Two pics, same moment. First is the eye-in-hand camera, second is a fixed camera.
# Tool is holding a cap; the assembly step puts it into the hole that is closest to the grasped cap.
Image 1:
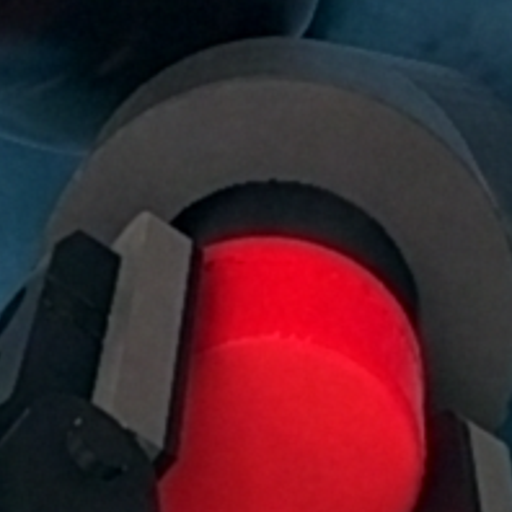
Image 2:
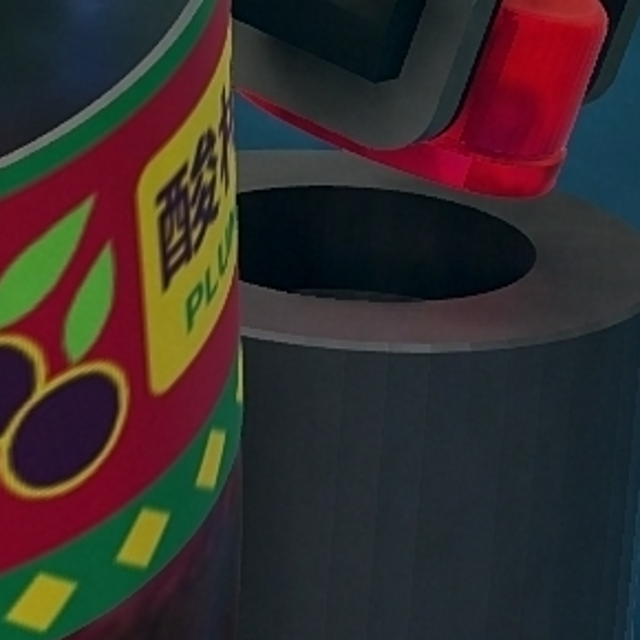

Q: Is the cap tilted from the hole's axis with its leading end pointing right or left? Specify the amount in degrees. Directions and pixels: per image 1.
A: 0 degrees
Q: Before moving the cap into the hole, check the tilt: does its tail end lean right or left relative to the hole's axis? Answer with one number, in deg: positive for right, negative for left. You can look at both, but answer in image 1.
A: 0
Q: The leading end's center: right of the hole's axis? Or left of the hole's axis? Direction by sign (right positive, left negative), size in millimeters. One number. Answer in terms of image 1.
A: -0.4
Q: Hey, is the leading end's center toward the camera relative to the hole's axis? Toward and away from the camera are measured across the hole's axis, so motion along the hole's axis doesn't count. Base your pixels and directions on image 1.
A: No
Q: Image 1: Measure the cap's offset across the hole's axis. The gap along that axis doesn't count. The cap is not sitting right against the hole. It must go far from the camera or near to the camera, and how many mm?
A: Near to the camera, by 1.7 mm.
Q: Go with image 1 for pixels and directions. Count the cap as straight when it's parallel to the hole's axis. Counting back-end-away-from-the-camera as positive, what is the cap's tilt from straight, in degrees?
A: 16 degrees
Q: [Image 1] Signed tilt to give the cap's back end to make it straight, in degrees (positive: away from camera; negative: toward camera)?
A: -16°
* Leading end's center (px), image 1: (269, 370)
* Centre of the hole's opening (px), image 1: (276, 324)
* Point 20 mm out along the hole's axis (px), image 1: (273, 381)
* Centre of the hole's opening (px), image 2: (355, 242)
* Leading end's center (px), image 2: (385, 124)
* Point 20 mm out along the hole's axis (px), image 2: (372, 21)
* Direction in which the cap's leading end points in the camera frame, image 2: [-0.35, 0.89, 0.28]
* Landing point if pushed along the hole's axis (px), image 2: (375, 244)
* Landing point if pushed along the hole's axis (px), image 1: (271, 339)
